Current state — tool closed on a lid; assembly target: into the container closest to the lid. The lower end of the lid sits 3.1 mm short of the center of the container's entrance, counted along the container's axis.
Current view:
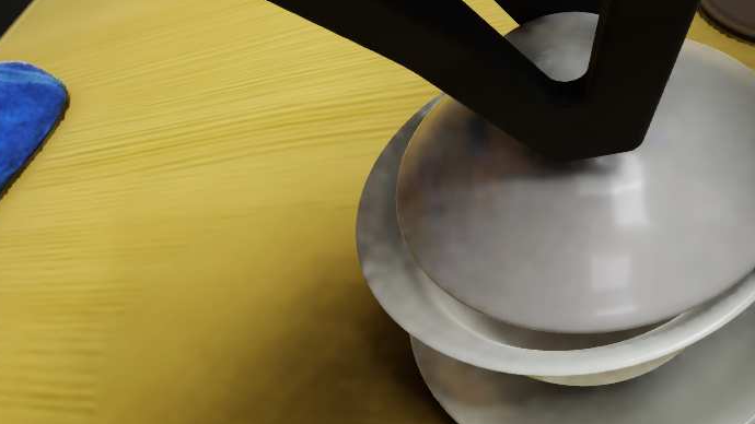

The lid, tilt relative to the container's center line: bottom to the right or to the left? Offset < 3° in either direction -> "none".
none
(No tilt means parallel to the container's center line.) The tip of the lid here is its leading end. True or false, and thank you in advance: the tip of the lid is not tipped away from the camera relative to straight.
False
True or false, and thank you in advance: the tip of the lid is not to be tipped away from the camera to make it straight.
True
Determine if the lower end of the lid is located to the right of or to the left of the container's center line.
right
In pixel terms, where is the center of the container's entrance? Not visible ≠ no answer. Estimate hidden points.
x=549, y=178
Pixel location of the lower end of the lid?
x=574, y=165
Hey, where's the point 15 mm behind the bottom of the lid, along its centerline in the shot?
x=563, y=114
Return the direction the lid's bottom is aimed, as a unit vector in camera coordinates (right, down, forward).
[0.40, 0.58, 0.71]
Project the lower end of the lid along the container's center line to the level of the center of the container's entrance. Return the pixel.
x=576, y=175
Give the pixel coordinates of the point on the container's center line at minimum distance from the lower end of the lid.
x=546, y=168
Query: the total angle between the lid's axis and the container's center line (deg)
4°
